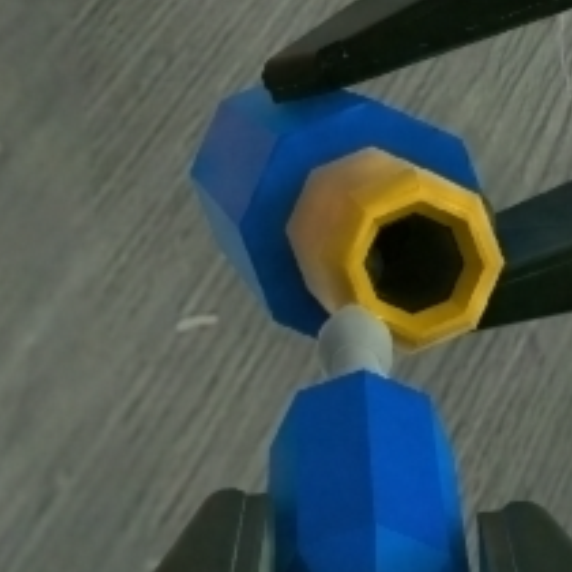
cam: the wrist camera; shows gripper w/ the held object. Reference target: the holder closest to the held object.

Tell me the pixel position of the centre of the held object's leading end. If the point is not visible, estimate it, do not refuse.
(352, 315)
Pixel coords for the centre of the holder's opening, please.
(418, 265)
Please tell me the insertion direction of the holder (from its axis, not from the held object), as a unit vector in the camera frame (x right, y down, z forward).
[-0.07, -0.05, 1.00]
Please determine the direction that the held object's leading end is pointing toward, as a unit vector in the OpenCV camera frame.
[0.05, -0.28, 0.96]
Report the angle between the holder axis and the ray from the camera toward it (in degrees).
14.0°
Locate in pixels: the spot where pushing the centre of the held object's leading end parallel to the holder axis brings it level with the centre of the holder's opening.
(349, 311)
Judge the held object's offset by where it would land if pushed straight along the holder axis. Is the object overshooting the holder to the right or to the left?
left
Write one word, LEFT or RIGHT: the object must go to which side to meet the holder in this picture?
RIGHT
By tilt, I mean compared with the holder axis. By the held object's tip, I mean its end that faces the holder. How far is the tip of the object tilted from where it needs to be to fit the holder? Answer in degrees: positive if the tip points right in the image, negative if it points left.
+6.6°
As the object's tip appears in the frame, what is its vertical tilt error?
Tip tilted up
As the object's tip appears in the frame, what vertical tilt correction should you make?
Tip tilted down
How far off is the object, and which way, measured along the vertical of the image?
2.8 mm toward the bottom
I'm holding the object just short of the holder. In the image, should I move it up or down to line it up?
up
